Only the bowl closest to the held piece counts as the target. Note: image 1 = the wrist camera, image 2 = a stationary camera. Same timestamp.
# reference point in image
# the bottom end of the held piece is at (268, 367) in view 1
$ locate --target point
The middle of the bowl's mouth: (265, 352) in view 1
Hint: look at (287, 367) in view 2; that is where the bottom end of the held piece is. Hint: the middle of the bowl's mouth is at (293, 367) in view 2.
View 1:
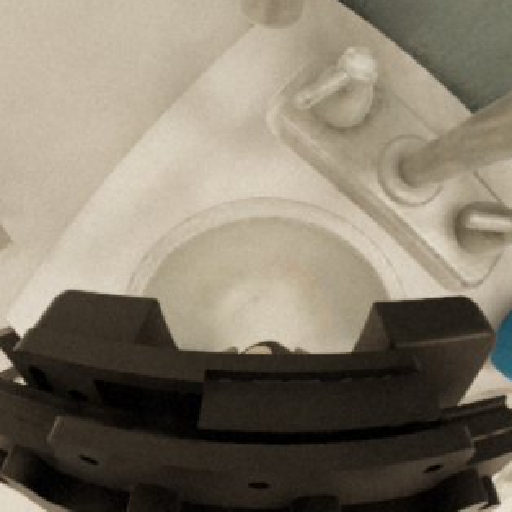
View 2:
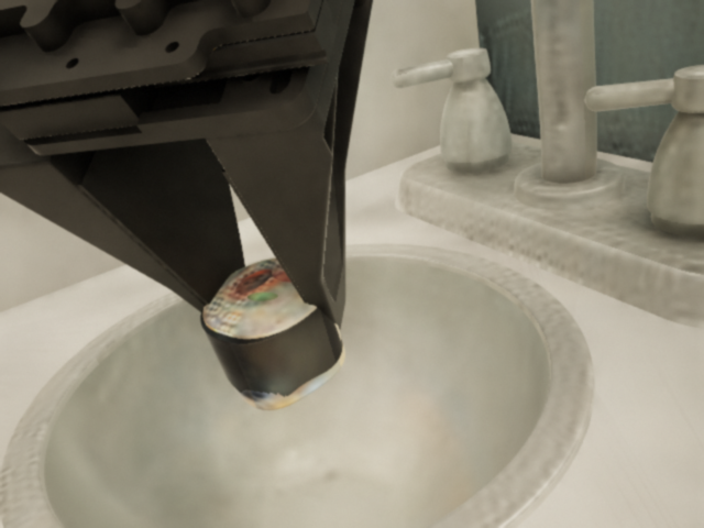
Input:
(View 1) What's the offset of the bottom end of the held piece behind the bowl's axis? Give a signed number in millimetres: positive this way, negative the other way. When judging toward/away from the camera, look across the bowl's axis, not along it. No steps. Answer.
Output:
6.8
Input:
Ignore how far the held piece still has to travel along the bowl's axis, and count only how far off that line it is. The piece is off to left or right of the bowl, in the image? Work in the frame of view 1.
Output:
Right
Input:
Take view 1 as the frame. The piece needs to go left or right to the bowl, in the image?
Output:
Left
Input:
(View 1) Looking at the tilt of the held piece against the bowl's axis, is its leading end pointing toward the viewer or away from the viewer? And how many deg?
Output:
8° toward
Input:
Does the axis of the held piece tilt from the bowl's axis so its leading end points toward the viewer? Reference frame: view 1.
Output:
yes
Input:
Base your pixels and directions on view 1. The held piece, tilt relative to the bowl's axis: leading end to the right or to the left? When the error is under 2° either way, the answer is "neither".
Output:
neither
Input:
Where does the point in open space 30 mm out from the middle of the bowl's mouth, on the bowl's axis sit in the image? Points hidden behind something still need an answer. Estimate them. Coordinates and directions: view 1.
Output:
(265, 374)
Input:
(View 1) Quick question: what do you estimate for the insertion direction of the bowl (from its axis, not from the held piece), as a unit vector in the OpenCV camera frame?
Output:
[0.01, 0.10, 0.99]
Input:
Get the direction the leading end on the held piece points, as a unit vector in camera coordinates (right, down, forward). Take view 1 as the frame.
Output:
[0.02, -0.03, 1.00]
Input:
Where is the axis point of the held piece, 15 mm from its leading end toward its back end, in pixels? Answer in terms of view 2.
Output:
(272, 325)
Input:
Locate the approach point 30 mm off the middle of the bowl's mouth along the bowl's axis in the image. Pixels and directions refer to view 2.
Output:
(270, 274)
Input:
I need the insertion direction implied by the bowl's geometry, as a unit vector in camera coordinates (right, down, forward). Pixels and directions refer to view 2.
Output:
[0.17, 0.88, 0.44]
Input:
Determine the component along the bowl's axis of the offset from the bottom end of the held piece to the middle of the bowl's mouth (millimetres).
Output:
4.8
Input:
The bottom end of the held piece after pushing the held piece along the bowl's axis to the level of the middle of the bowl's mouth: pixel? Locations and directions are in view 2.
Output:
(291, 381)
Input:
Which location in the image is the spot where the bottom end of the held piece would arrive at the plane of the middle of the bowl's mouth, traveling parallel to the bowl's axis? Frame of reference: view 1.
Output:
(268, 364)
